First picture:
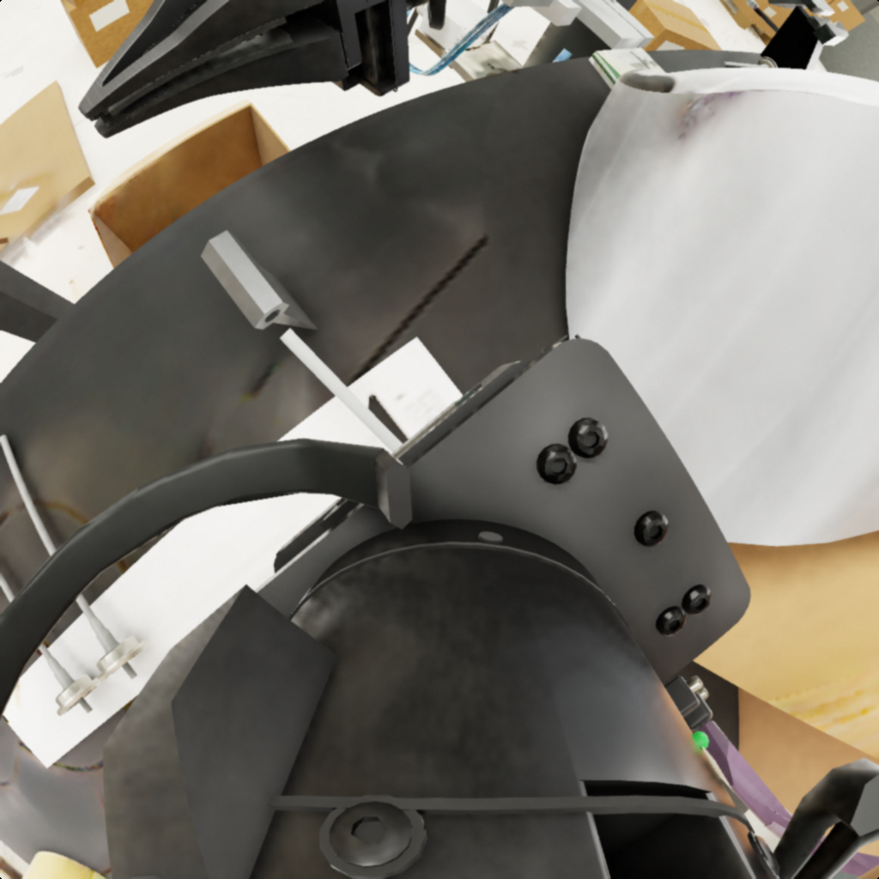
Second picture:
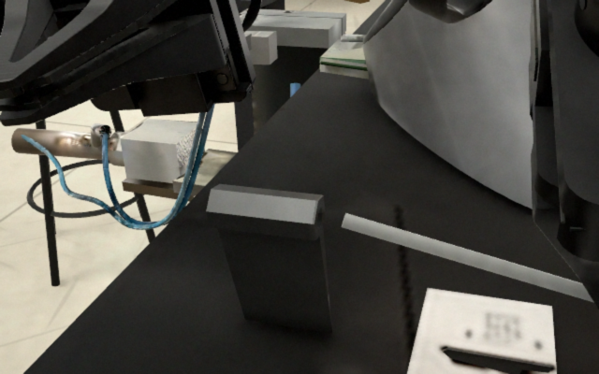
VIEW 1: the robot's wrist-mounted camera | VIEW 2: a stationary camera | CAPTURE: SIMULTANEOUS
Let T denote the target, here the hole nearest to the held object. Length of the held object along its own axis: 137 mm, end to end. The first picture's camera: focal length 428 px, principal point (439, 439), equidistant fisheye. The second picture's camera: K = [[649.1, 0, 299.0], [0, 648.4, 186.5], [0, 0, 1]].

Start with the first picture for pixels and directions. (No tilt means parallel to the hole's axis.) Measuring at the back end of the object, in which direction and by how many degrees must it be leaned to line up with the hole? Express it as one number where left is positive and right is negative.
+5°
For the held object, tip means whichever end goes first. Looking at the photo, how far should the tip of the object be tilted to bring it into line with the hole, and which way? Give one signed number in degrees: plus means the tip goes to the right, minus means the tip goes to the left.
5°
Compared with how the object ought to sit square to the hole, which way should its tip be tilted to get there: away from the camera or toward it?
Away from the camera
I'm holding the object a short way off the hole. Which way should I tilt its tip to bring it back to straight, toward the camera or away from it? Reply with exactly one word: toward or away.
away
